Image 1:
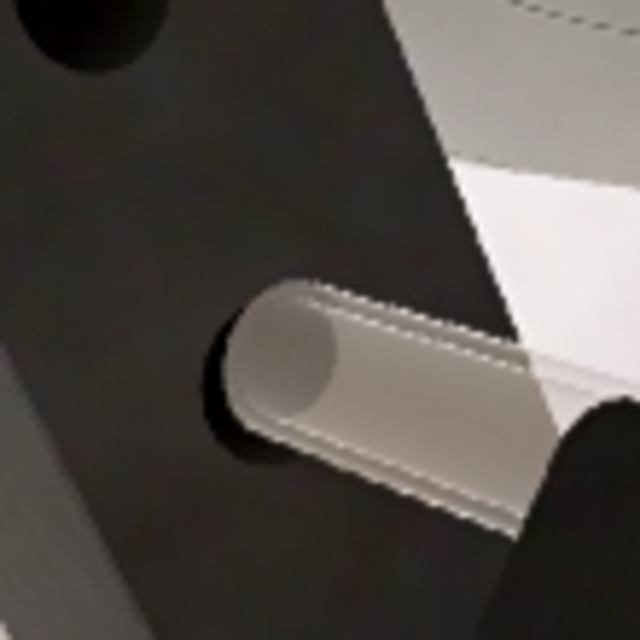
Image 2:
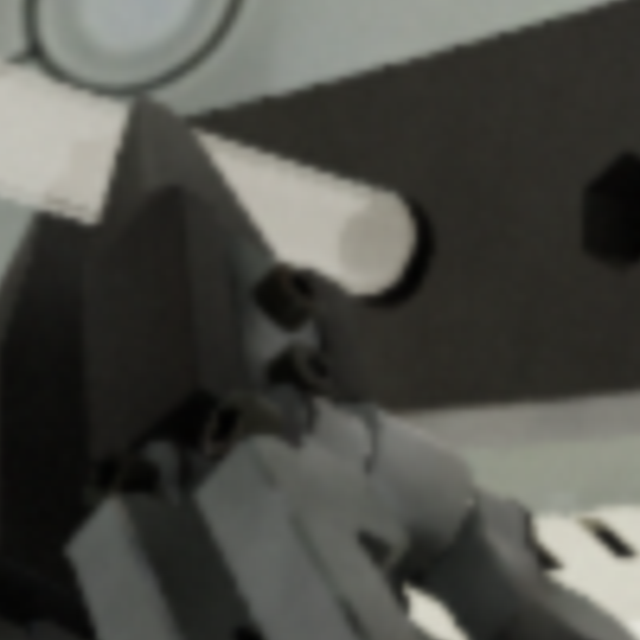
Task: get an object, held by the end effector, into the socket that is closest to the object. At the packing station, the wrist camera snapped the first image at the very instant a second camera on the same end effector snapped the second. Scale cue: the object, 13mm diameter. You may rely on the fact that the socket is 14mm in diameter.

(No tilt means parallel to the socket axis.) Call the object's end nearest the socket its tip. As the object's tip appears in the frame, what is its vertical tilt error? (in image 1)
Tip tilted up
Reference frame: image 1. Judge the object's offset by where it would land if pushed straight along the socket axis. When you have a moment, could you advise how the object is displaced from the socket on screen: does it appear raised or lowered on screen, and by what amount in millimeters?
Raised, 2 mm
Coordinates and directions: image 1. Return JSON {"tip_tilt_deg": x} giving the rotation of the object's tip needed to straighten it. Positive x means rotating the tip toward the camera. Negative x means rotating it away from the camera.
{"tip_tilt_deg": -5}
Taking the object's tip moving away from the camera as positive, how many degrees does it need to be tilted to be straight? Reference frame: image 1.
5°
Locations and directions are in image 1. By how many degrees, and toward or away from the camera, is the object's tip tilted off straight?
5 degrees, toward the camera.
